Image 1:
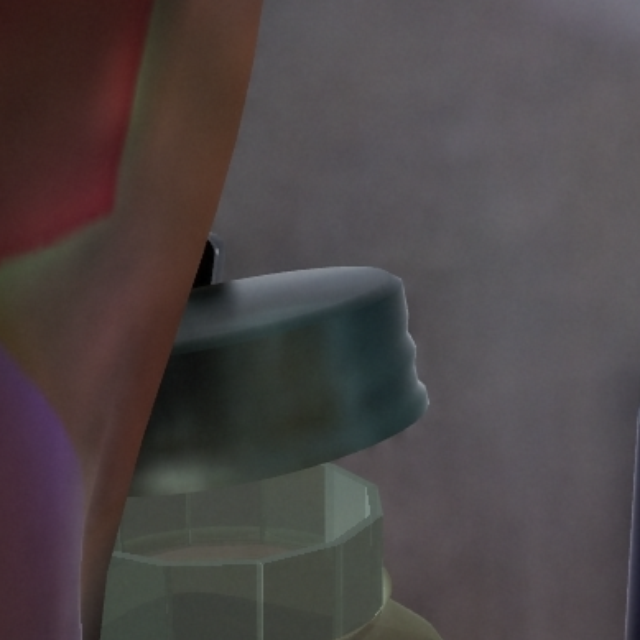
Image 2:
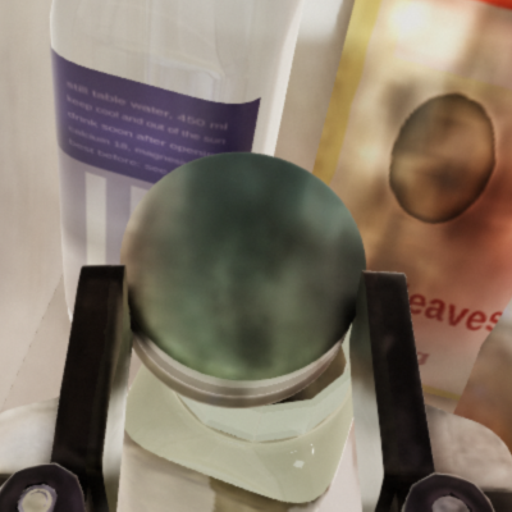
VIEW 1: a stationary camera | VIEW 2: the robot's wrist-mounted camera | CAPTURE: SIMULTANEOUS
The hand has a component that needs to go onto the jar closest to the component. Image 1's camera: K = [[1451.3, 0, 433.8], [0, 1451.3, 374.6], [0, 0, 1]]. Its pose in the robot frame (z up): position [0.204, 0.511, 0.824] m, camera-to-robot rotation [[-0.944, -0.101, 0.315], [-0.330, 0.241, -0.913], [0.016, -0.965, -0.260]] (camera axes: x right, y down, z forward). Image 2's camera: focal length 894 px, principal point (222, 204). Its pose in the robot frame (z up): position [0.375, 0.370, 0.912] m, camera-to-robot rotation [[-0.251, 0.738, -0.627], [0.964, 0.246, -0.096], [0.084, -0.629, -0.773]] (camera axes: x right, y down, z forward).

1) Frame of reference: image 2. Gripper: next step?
Swing the component's tail end 11° farther from the camera, pivoting on its lower end. Shift the component 6.7 mm right and 0.8 mm closer to the camera. Then guide it straight on.
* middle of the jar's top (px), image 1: (219, 503)
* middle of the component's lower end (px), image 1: (246, 435)
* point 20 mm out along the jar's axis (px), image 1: (215, 338)
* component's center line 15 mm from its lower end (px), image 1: (221, 315)
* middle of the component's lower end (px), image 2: (235, 292)
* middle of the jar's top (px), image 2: (265, 320)
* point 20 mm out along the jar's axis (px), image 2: (279, 261)
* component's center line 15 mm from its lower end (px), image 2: (242, 259)
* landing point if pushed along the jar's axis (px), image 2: (232, 310)
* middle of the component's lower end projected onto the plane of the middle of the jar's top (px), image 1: (247, 485)
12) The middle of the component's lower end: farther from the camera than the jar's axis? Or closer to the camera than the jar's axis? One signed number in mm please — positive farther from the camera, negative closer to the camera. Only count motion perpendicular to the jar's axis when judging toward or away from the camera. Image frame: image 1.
5.8
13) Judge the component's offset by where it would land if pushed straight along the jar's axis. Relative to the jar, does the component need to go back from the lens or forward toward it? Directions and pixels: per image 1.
Forward toward the lens, 5.8 mm.
